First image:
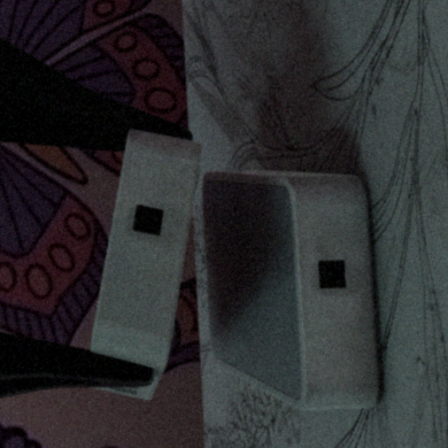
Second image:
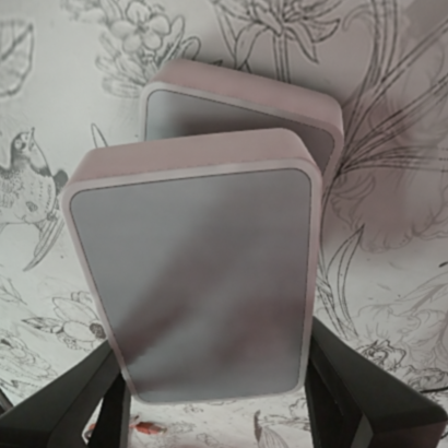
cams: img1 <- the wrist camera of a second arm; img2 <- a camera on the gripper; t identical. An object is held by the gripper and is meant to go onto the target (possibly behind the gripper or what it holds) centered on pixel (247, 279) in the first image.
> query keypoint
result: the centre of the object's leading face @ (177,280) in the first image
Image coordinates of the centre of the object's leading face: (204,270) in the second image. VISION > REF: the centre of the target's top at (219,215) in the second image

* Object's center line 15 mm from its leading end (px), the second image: (205,300)

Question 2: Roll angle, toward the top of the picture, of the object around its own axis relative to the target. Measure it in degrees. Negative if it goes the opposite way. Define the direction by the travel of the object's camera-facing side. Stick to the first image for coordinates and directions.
15

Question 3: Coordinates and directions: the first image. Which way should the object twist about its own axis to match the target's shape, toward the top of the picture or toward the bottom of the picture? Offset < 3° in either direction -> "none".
Down
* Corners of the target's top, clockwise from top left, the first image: (200,169), (292,176), (306,417), (210,363)
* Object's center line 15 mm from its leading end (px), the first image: (129,270)

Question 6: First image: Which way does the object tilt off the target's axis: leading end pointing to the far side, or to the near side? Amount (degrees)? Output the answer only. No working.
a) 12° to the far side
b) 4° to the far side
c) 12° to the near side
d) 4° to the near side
c

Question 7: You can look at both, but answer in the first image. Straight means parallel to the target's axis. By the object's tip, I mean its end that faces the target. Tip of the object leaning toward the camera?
Yes
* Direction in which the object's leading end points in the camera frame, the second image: [-0.03, -0.57, 0.82]
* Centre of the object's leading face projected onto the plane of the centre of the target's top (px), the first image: (251,278)

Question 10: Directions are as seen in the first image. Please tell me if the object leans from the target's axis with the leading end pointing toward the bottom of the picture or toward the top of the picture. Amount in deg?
14° down

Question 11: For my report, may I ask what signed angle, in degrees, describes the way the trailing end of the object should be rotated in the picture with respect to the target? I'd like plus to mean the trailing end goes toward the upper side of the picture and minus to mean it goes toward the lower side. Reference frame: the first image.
-14°
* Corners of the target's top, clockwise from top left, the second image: (139,75), (353,129), (271,309), (133,271)
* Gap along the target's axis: 24 mm
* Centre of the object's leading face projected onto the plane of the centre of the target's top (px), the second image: (219,223)

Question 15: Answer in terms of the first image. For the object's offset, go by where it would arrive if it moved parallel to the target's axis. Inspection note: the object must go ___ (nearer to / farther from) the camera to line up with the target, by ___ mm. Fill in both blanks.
Farther from, 4 mm

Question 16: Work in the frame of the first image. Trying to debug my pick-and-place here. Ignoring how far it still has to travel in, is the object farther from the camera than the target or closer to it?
Closer
